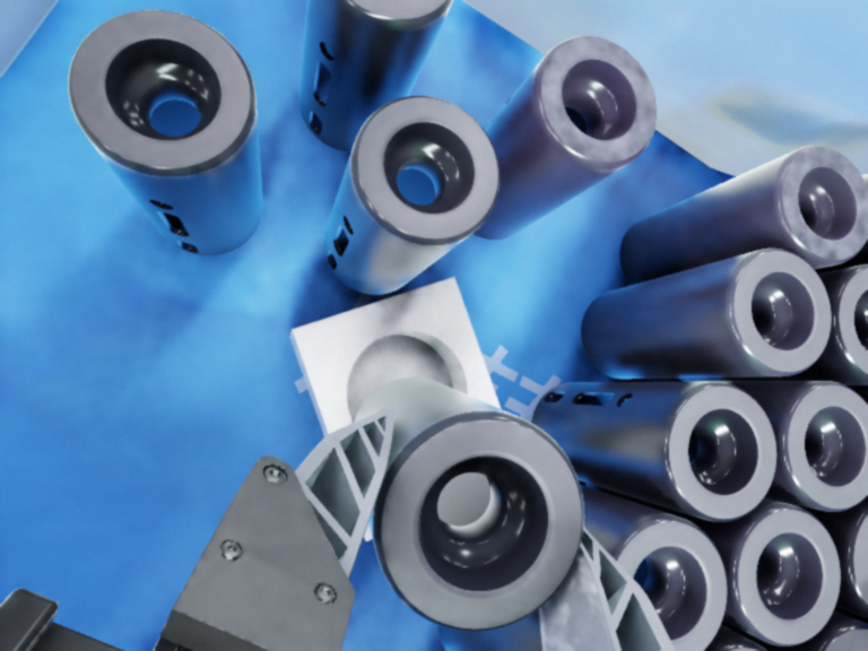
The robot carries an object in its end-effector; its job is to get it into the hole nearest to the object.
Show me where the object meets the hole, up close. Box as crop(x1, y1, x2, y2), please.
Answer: crop(160, 210, 560, 610)
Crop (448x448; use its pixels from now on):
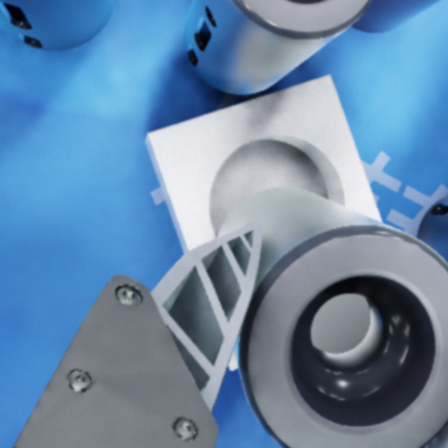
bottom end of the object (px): [283, 254]
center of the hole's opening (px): [278, 204]
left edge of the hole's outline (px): [208, 204]
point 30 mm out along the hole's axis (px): [298, 205]
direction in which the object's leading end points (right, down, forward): [-0.19, 0.01, 0.98]
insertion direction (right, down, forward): [-0.27, 0.10, 0.96]
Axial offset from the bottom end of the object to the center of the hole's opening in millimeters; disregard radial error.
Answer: Unclear from nearly end-on: roughly 0 to 12 mm. A side view would settle it.
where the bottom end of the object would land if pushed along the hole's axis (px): [278, 252]
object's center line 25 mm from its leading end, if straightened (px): [300, 260]
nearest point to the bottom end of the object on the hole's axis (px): [283, 204]
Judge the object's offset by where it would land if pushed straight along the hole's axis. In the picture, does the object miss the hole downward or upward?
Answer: It misses downward in the picture.
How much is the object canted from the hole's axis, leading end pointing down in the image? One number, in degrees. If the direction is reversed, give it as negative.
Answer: -5
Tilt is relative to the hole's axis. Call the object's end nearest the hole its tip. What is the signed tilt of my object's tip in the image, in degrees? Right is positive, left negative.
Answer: 5°
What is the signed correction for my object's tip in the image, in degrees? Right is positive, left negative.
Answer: -5°
